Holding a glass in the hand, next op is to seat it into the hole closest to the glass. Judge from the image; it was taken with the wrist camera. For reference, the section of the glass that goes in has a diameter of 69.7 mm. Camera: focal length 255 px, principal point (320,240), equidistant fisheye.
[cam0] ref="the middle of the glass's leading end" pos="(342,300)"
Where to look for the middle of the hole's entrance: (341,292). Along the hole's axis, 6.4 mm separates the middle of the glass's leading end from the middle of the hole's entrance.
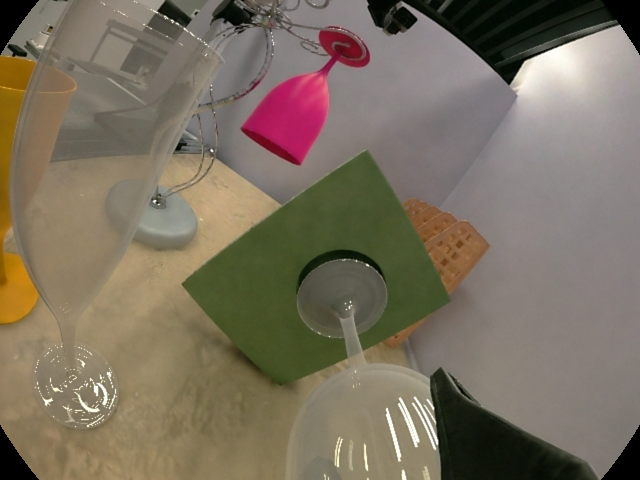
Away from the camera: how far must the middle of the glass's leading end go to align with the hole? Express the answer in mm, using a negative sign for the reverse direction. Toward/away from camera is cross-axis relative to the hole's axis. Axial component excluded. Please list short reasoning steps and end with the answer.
Leading end at (342,300), hole at (341,292)
Gap along the axis ≈ 6.4 mm
Pushed straight in, it lands at (342,296)
Its miss has a component of 4.4 px farther from the camera
Scale that way ≈ 1.09 px/mm
Offset = 4.4 / 1.09 = 4.0 mm
=> -4.0
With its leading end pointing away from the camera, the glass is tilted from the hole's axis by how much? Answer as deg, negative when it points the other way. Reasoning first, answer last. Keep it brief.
Leading end at (342,300)
50 mm back along its center line: (352,342)
If it were straight, that would be at (345,343)
The difference has a component of 0.8 px closer to the camera
At about 1.22 px/mm, that's 0.8 / 1.22 = 0.7 mm
Its back end leans asin(0.7 / 50) = 1° that way, so its leading end points farther from the camera
=> +1
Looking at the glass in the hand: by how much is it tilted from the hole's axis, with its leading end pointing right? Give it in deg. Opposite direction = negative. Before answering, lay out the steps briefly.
Leading end at (342,300)
50 mm back along its center line: (352,342)
If it were straight, that would be at (345,343)
The difference has a component of 6.6 px right
At about 1.67 px/mm, that's 6.6 / 1.67 = 4.0 mm
Its back end leans asin(4.0 / 50) = 5° that way, so its leading end points left
=> -5
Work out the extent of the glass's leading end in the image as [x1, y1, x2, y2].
[297, 258, 386, 336]
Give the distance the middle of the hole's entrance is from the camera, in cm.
20.1 cm
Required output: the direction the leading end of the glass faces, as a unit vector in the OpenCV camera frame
[-0.04, -0.29, 0.96]
